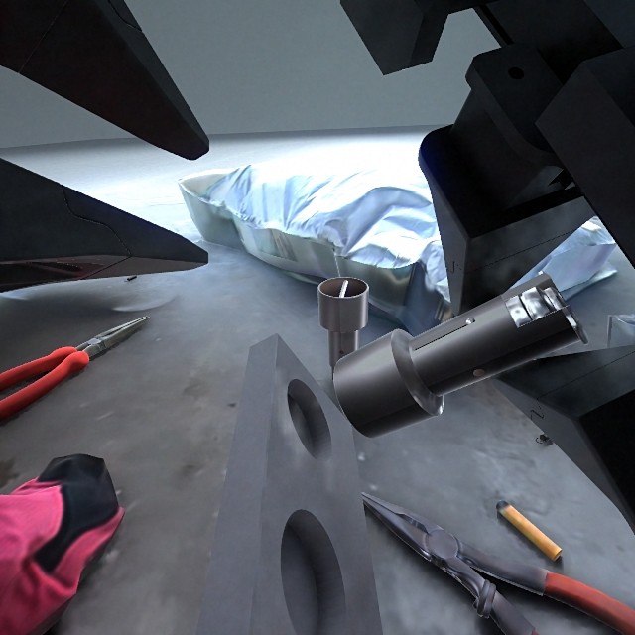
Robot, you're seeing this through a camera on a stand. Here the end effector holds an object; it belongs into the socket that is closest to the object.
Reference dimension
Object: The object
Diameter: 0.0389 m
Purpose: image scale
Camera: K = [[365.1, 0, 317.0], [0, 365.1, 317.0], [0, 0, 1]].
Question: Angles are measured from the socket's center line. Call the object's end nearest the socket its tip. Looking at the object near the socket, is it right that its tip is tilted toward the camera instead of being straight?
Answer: No
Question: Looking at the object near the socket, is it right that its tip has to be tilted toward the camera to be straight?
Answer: Yes
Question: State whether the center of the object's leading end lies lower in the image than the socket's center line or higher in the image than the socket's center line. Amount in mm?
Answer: Higher, 0.4 mm
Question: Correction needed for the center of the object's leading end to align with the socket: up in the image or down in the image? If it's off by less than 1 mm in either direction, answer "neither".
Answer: neither
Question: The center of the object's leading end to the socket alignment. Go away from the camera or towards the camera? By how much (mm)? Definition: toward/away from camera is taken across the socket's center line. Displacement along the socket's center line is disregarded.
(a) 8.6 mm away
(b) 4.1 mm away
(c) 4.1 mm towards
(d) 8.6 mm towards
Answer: c
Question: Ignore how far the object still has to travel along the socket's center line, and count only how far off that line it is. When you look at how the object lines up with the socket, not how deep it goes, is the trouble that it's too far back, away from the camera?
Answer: Yes
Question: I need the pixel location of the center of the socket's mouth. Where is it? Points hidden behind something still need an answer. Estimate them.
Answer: (310, 419)
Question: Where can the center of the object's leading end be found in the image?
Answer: (360, 396)
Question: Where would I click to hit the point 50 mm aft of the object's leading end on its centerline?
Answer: (461, 351)
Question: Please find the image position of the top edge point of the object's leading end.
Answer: (343, 357)
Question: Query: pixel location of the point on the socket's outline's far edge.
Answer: (323, 413)
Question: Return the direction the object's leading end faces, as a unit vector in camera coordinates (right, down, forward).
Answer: [-0.74, 0.46, 0.50]
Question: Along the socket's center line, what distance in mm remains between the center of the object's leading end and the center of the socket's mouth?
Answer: 25.4 mm
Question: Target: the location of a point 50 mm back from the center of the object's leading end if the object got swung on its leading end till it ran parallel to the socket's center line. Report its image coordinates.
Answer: (464, 350)
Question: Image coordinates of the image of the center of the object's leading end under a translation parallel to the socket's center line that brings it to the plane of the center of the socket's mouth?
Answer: (313, 416)
